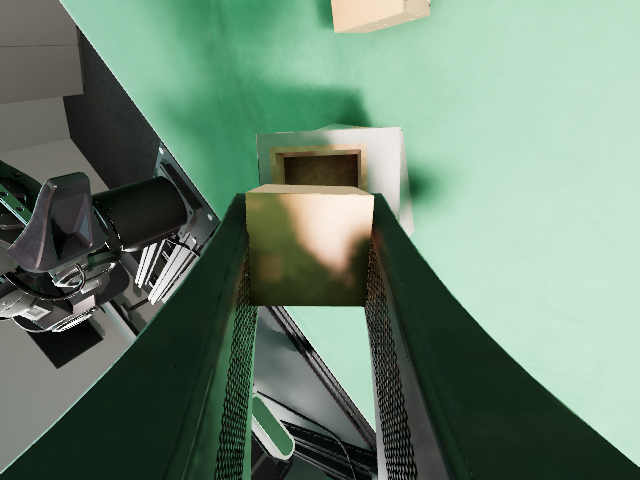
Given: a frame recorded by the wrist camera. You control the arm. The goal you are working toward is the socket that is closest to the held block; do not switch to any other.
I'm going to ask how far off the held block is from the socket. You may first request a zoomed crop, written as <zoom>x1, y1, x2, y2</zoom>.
<zoom>190, 60, 430, 300</zoom>
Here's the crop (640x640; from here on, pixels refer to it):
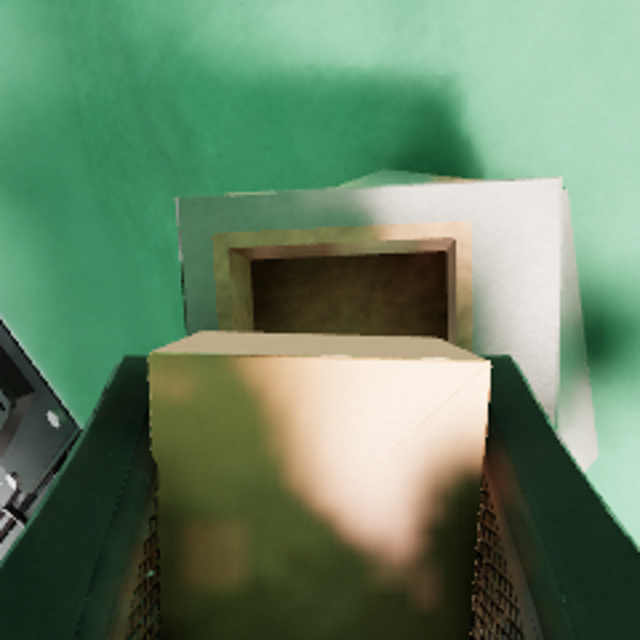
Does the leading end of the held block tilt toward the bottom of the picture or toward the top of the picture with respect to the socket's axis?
Up
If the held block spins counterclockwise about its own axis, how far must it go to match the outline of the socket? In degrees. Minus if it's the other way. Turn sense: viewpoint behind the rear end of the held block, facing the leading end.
4
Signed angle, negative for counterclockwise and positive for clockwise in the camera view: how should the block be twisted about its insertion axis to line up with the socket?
-4°
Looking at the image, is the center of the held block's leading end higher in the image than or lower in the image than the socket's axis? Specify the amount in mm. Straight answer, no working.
Lower, 11.8 mm
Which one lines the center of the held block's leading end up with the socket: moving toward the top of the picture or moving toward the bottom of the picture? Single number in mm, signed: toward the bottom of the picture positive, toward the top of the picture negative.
-11.8
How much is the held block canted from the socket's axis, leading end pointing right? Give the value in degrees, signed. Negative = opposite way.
-6
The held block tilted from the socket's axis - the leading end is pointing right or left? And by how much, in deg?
Left, 6 degrees
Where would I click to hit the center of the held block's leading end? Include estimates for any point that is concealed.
[317, 448]
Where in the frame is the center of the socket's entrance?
[345, 354]
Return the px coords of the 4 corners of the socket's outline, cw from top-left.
[227, 247], [456, 237], [458, 457], [241, 464]
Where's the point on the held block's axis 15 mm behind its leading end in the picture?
[317, 476]
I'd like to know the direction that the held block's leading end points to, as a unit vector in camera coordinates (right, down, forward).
[-0.04, -0.25, 0.97]
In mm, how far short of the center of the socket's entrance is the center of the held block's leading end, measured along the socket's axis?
Hard to tell from nearly end-on: about 14 to 27 mm. A look from the side would settle it.
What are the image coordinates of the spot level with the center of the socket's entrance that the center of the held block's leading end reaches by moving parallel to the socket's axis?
[328, 432]
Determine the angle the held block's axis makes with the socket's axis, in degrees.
7 degrees
